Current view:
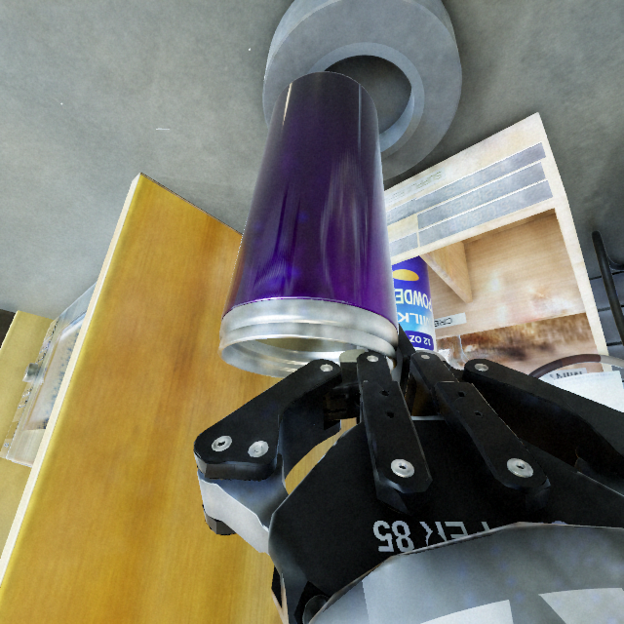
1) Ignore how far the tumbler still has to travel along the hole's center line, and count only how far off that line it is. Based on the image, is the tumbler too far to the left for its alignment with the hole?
Yes
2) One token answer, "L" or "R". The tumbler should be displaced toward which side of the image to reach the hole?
R
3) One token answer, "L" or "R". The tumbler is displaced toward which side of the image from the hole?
L
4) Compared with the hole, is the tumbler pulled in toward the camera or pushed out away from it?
Pulled in
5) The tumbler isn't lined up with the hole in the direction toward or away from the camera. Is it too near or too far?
Too near
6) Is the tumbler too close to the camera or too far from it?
Too close
